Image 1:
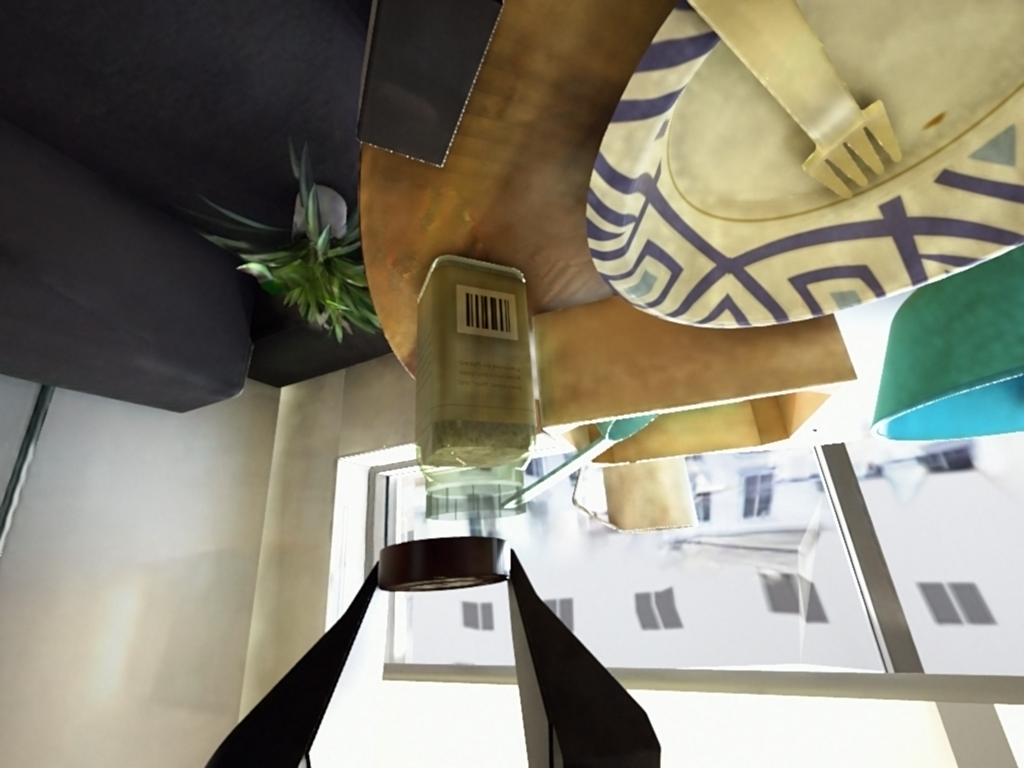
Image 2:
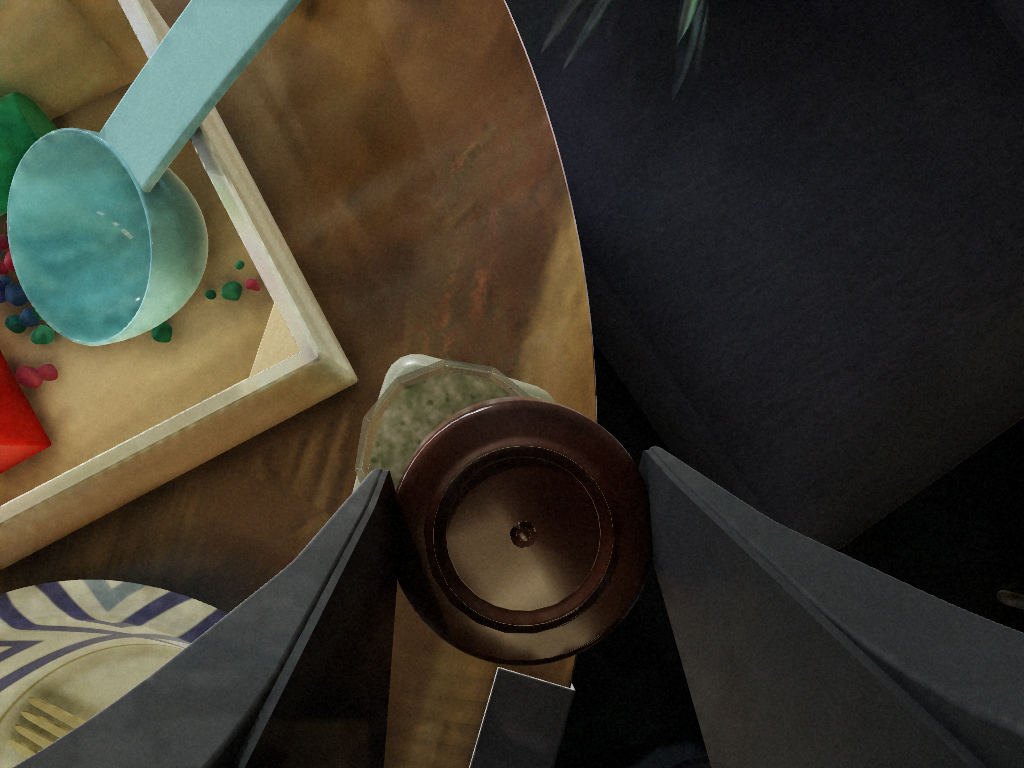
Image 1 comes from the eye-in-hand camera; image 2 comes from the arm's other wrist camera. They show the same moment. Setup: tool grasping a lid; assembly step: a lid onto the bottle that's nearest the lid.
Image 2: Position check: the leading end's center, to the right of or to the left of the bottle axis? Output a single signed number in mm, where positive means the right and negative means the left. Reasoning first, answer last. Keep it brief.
Leading end at [518, 519], bottle at [454, 457]
Gap along the axis ≈ 11.5 mm
Pushed straight on, it lands at [514, 514]
Its miss has a component of 60.5 px to the right
Scale that way ≈ 5.09 px/mm
Offset = 60.5 / 5.09 = 11.9 mm
Answer: 11.9
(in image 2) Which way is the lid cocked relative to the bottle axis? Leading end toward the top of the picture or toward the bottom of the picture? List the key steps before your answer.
Leading end at [518, 519]
10 mm back along its center line: [522, 532]
If it were straight, that would be at [522, 525]
The difference has a component of 7.3 px toward the bottom of the picture
At about 6.06 px/mm, that's 7.3 / 6.06 = 1.2 mm
Its tail end leans asin(1.2 / 10) = 7° that way, so its leading end points toward the top of the picture
Answer: Up
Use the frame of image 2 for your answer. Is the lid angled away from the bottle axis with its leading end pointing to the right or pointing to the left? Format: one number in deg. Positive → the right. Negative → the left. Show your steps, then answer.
Leading end at [518, 519]
10 mm back along its center line: [522, 532]
If it were straight, that would be at [522, 525]
The difference has a component of 0.4 px to the left
At about 5.96 px/mm, that's 0.4 / 5.96 = 0.1 mm
Its tail end leans asin(0.1 / 10) = 1° that way, so its leading end points to the right
Answer: 1
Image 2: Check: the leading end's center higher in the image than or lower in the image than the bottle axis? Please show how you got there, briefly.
Leading end at [518, 519], bottle at [454, 457]
Gap along the axis ≈ 11.5 mm
Pushed straight on, it lands at [514, 514]
Its miss has a component of 57.6 px toward the bottom of the picture
Scale that way ≈ 5.13 px/mm
Offset = 57.6 / 5.13 = 11.2 mm
Answer: Lower
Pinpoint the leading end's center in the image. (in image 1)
[445, 547]
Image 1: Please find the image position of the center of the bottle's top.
[476, 515]
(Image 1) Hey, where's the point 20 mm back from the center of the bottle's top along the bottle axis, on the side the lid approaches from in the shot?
[478, 571]
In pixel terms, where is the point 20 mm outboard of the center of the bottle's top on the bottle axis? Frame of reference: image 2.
[452, 457]
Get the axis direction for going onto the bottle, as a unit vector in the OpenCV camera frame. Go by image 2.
[-0.06, 0.10, 0.99]
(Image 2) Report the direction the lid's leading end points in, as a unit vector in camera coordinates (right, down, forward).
[-0.05, -0.02, 1.00]
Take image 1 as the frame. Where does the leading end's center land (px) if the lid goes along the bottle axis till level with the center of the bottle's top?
[445, 514]
